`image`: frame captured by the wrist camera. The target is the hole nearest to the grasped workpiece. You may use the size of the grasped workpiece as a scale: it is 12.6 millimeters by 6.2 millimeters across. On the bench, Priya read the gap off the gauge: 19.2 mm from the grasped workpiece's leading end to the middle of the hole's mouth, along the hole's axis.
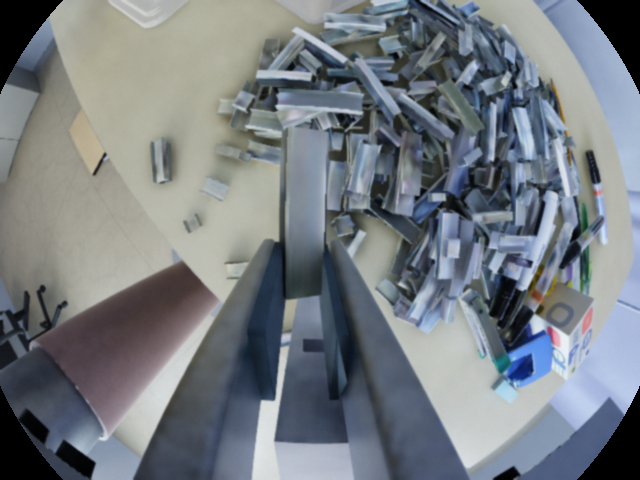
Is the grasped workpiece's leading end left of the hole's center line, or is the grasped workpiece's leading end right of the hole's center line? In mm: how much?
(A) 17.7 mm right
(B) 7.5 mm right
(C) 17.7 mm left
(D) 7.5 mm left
D

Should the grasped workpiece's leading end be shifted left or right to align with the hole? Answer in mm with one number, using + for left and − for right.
-7.5

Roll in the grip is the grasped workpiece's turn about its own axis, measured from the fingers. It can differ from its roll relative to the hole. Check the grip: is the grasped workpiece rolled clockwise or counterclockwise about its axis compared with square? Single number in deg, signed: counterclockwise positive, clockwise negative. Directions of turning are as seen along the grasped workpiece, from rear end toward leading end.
+23

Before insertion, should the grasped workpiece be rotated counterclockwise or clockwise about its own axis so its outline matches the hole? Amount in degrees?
clockwise, 26 deg

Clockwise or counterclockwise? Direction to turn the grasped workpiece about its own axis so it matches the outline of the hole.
clockwise

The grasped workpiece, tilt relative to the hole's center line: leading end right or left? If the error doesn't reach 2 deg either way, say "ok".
ok

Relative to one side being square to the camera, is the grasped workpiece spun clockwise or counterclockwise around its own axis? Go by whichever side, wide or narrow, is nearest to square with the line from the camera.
counterclockwise

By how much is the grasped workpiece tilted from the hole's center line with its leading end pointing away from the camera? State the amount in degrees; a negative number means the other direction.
0
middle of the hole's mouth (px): (323, 345)
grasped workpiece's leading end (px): (302, 293)
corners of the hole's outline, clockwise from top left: (303, 338), (343, 339), (346, 352), (302, 351)
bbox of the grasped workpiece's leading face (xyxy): [279, 287, 325, 300]
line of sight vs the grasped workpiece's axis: 68 deg
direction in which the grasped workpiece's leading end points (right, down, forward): [-0.02, 0.99, 0.15]
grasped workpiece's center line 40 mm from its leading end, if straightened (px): (306, 159)
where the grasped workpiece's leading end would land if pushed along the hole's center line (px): (301, 345)
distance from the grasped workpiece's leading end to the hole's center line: 7.5 mm
